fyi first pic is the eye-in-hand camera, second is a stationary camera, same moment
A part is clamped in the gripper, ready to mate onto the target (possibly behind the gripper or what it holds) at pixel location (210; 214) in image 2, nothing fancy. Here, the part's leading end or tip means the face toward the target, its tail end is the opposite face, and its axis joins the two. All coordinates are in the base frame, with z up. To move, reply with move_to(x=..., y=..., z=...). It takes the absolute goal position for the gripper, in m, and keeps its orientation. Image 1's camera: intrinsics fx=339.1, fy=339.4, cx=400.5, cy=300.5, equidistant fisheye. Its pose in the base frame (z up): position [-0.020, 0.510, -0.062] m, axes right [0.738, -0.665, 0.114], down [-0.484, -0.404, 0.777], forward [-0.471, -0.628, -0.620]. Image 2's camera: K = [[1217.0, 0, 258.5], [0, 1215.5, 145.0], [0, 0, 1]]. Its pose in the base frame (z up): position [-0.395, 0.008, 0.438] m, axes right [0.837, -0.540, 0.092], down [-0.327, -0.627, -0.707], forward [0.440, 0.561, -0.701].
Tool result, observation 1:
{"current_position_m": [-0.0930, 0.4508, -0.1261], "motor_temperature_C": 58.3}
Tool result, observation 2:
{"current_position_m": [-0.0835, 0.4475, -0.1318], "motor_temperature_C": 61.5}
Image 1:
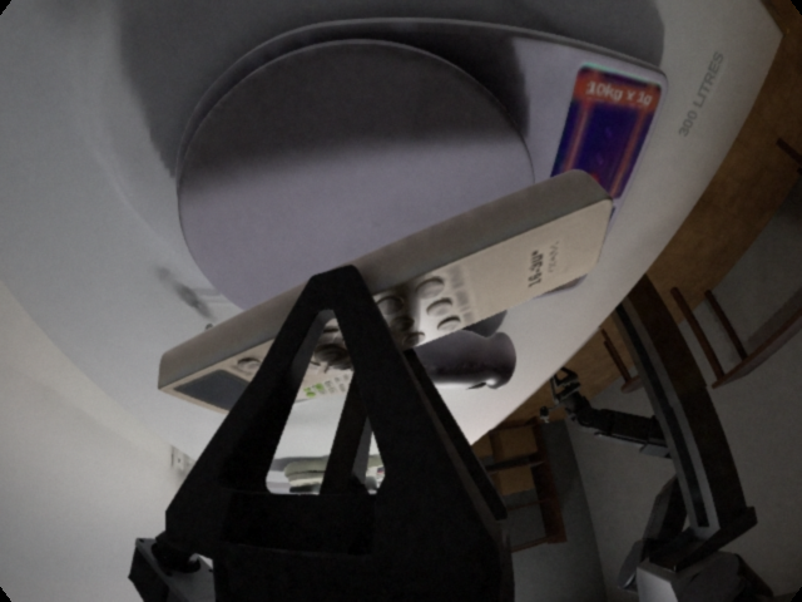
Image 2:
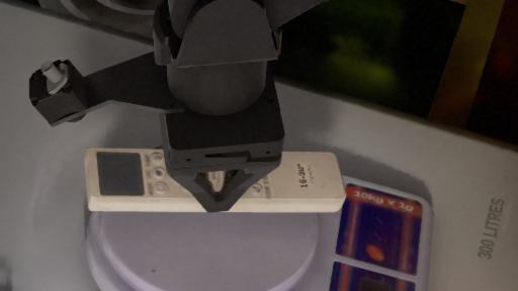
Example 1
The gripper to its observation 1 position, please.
move_to(x=-0.0930, y=0.4508, z=-0.1261)
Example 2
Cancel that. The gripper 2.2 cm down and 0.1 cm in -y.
move_to(x=-0.0835, y=0.4465, z=-0.1538)
